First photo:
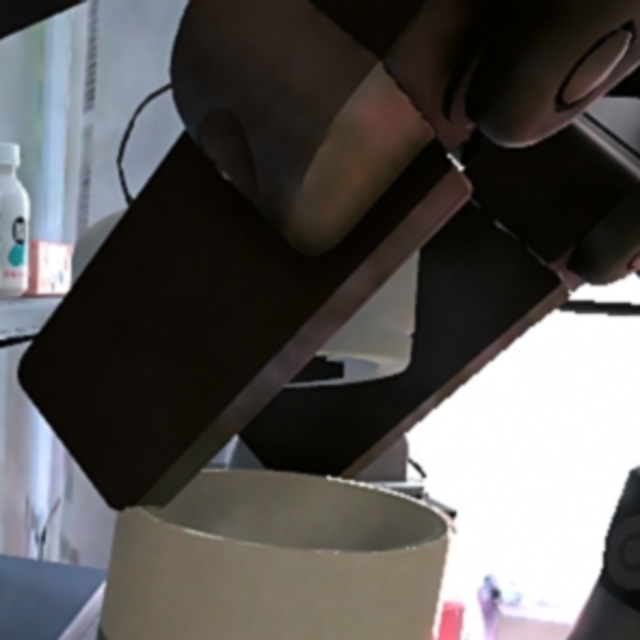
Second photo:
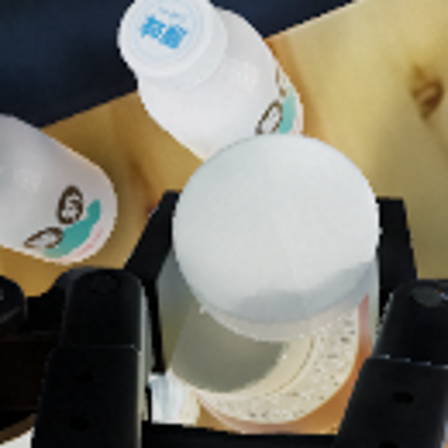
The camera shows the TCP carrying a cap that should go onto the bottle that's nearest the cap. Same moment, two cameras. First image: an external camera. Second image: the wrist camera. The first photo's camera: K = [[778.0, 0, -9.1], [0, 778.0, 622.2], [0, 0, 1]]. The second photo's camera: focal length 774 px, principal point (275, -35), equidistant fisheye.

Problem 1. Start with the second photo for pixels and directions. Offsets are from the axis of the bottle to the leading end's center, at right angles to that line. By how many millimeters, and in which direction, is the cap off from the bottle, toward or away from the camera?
9 mm toward the camera
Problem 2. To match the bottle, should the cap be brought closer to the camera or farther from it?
Farther
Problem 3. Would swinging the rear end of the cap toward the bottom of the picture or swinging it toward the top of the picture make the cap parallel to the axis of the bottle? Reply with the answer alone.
down
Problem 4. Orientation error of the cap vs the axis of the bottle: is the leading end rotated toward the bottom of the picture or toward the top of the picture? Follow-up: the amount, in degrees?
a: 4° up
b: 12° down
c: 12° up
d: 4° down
b
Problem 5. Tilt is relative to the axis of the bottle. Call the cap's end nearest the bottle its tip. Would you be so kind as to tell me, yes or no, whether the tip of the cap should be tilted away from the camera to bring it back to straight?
No
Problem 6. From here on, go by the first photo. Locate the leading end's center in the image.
(228, 376)
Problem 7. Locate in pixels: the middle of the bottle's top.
(278, 504)
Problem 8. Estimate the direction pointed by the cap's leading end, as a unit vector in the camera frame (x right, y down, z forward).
[0.00, 0.98, 0.19]
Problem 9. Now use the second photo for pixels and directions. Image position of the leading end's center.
(281, 249)
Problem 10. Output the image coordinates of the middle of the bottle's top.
(221, 323)
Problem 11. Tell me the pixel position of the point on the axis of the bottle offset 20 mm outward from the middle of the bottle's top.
(189, 317)
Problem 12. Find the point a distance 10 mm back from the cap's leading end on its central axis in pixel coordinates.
(277, 233)
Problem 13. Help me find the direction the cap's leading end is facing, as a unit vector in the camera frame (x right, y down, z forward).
[0.08, 0.63, 0.77]
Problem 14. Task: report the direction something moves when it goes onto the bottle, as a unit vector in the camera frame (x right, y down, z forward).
[0.24, 0.48, 0.84]
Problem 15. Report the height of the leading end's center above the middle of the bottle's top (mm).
10
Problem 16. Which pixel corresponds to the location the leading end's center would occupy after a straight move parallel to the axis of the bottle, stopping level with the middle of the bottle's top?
(292, 255)
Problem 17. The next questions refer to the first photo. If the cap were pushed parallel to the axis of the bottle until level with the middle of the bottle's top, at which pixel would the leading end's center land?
(217, 459)
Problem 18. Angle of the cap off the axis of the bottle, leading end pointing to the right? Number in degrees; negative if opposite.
5
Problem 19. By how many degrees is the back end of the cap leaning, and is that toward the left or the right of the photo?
5°, toward the left.
